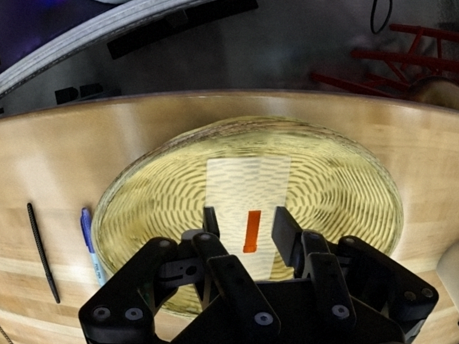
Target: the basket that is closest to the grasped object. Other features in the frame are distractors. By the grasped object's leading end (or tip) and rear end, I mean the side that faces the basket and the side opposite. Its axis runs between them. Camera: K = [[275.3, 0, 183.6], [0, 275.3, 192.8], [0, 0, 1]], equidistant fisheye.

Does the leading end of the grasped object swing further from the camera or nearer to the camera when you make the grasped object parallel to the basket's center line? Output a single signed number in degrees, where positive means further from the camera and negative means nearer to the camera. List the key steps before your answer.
If it were straight, the grasped object would be seen about 33° from end-on
It's seen about 33° from end-on
Its rear end leans 33 - 33 = 0°
=> 0
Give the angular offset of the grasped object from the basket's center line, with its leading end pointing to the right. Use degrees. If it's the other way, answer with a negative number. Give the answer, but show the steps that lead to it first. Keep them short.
Leading end at (243, 225)
10 mm back along its center line: (247, 233)
If it were straight, that would be at (244, 234)
The difference has a component of 2.3 px to the right
At about 1.68 px/mm, that's 2.3 / 1.68 = 1.4 mm
Its rear end leans asin(1.4 / 10) = 8° that way, so its leading end points to the left
=> -8
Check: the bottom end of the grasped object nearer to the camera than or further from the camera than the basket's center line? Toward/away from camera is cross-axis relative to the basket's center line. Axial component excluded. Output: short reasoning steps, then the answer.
Leading end at (243, 225), basket at (258, 251)
Gap along the axis ≈ 6.6 mm
Pushed straight in, it lands at (242, 219)
Its miss has a component of 33.7 px nearer to the camera
Scale that way ≈ 1.21 px/mm
Offset = 33.7 / 1.21 = 27.9 mm
=> Nearer
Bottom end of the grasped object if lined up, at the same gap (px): (259, 257)
